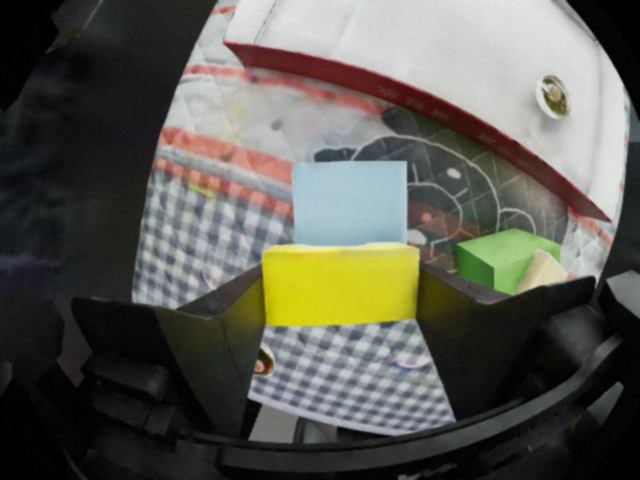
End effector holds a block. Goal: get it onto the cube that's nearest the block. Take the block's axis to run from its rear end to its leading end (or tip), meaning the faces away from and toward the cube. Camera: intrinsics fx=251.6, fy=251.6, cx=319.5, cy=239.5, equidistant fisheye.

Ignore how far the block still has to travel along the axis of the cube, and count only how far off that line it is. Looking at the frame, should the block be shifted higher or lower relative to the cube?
Higher

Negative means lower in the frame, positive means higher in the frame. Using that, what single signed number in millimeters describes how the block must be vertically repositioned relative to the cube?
+23.1 mm

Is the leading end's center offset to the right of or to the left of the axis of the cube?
Left

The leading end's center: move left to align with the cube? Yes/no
No

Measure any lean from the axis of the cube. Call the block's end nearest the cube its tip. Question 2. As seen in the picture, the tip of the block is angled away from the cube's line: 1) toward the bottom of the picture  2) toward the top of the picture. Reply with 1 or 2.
1

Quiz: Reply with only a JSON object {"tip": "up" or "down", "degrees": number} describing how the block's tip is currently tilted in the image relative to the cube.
{"tip": "down", "degrees": 8.1}
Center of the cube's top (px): (350, 220)
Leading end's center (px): (337, 273)
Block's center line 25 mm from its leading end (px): (343, 288)
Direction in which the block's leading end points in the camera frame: [-0.02, -0.08, 1.00]
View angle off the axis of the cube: 8.3 degrees
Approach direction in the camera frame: [0.11, -0.22, 0.97]

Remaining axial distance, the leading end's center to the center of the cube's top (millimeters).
Can't tell exactly from nearly end-on: probably 8 to 21 mm. A side view would settle it.
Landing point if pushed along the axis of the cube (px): (338, 264)
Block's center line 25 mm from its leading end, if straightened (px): (334, 296)
